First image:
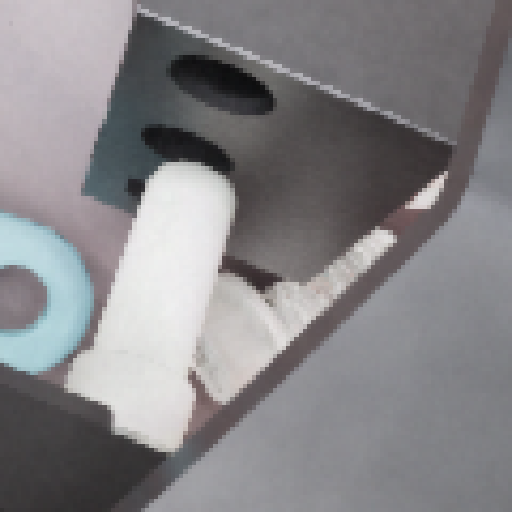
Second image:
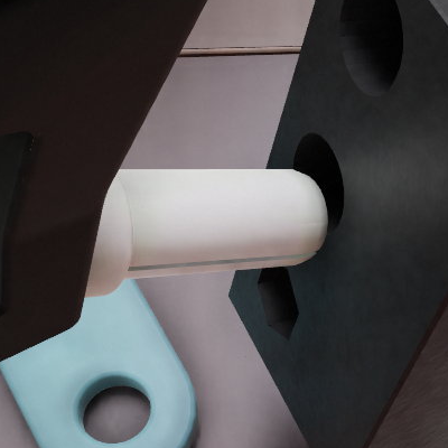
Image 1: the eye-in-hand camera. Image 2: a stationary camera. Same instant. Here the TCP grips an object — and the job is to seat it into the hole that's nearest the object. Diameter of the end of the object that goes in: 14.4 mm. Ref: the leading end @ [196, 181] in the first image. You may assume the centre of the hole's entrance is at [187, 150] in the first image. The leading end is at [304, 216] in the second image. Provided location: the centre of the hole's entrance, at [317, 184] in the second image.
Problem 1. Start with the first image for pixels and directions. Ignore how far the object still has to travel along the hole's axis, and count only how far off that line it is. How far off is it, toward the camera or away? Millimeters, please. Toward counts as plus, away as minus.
-3.3 mm
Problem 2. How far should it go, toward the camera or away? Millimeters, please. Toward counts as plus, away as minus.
+3.3 mm
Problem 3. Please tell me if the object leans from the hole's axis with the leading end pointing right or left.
left
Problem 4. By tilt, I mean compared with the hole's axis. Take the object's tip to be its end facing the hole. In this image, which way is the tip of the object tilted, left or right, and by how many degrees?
Left, 4 degrees
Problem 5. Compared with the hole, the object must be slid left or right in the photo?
Left
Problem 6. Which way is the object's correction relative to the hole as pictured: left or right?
Left
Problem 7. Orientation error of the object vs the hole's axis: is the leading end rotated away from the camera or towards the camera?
away
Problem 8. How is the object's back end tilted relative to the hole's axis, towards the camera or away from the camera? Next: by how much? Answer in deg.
towards, 13°
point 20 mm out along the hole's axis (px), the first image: [141, 263]
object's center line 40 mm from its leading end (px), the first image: [126, 405]
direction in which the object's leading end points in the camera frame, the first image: [0.29, -0.79, 0.53]
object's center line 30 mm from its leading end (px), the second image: [134, 224]
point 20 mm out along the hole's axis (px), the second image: [199, 203]
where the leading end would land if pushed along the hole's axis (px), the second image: [321, 213]
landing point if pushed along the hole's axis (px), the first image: [202, 164]
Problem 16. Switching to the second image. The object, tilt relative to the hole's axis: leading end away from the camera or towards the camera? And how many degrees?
away, 12°
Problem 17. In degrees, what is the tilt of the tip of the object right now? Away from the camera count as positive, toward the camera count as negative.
+12°
